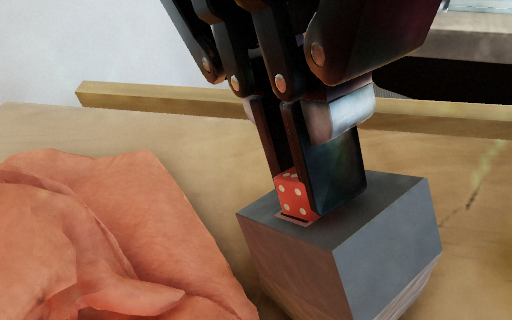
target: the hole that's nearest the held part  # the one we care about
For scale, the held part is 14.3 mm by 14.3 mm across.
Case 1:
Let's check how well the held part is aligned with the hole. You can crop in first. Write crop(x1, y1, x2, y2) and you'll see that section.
crop(240, 140, 380, 280)
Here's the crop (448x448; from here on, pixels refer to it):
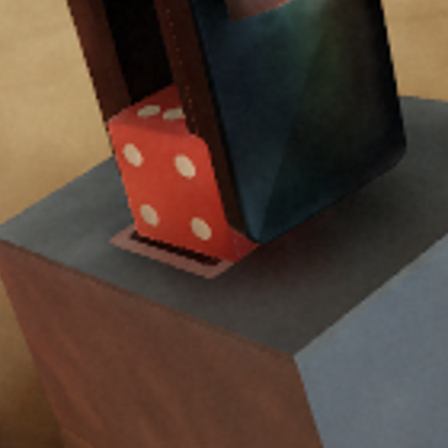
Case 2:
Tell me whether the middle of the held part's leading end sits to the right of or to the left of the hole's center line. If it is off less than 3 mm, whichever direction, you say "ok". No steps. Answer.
ok
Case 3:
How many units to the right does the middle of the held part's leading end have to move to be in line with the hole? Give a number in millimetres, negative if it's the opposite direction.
-1
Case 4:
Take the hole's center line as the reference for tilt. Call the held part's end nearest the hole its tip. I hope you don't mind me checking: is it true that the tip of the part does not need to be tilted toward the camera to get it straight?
No
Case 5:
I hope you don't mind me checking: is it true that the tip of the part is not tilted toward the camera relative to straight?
Yes
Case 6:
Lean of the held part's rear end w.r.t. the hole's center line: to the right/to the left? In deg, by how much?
3 deg right
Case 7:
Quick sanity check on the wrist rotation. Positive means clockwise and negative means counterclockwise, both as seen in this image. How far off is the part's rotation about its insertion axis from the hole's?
-7°
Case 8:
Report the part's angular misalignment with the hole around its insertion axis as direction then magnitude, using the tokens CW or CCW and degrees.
CCW 7
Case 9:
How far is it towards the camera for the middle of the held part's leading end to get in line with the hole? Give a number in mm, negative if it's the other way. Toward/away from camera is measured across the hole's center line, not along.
-2
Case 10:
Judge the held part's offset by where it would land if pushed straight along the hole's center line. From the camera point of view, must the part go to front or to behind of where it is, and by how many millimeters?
To behind, 2 mm
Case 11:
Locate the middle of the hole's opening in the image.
(216, 217)
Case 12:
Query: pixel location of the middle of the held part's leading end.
(227, 217)
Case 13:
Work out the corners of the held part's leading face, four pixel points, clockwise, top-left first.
(135, 237), (218, 173), (320, 196), (237, 267)
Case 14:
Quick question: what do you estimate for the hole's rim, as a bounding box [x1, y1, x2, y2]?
[125, 174, 312, 267]
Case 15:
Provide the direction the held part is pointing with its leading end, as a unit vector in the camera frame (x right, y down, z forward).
[0.26, 0.90, 0.35]
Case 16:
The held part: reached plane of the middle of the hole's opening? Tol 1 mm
yes
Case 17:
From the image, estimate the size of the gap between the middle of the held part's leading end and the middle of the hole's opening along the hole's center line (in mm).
1
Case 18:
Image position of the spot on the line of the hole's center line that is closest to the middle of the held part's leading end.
(214, 210)
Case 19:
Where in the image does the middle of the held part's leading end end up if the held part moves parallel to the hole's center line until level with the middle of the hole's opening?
(229, 224)
